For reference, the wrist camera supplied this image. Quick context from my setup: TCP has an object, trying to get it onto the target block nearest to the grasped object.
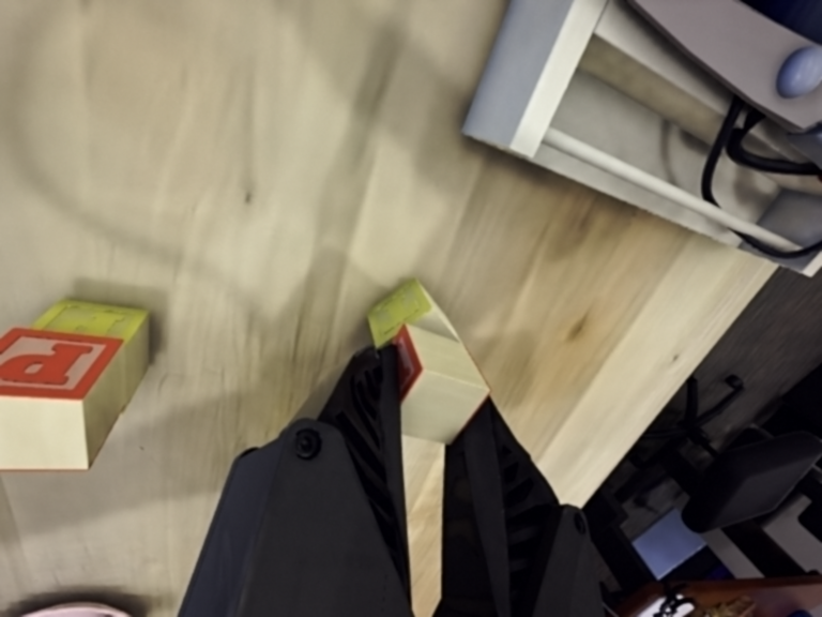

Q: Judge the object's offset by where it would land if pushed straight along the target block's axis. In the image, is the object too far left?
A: Yes
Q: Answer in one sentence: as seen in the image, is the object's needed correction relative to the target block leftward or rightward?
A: Its needed correction is rightward.
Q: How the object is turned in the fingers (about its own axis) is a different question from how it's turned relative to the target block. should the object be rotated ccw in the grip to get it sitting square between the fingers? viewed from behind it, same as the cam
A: no
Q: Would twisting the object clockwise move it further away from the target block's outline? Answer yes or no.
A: No
